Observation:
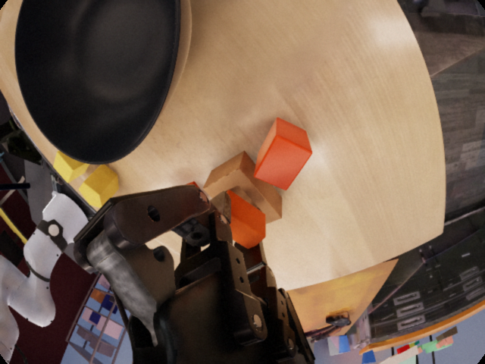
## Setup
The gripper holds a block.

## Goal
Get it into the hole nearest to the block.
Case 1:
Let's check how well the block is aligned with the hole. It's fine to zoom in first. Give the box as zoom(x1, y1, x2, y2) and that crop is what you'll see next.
zoom(180, 150, 300, 270)
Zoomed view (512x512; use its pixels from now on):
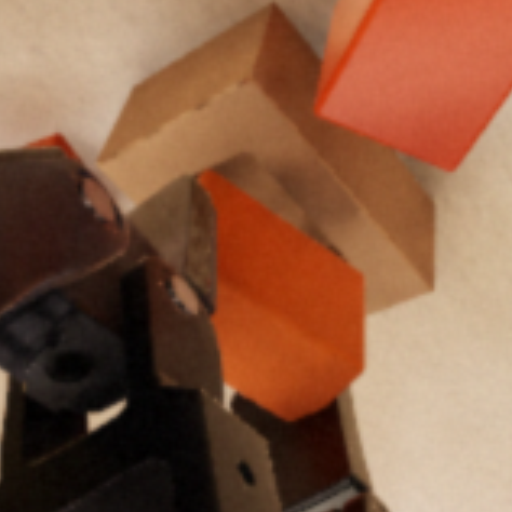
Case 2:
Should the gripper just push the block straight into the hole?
No. Tilt the block's rear end 12° farther from the camera, pivoting on its leading end. Twist it 17° clockwise, as seen from its rear end. Shift the block 8.5 mm farther from the camera. Then guide it straight in.
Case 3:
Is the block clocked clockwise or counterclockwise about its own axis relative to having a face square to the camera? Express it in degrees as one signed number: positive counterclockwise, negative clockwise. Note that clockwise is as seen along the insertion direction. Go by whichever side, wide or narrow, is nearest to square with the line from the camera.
-28
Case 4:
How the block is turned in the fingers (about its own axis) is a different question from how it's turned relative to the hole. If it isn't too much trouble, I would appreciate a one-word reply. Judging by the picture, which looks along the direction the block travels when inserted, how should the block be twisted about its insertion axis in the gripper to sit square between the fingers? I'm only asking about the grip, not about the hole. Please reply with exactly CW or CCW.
CW
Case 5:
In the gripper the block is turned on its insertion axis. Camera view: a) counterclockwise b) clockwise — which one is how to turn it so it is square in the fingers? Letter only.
b
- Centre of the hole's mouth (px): (263, 240)
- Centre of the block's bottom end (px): (259, 254)
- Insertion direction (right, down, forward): [0.15, -0.60, 0.78]
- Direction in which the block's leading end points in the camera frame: [0.10, -0.44, 0.89]
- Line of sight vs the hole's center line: 45°
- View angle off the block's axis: 35°
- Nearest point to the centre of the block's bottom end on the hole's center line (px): (253, 284)
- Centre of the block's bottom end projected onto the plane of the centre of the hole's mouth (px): (269, 210)
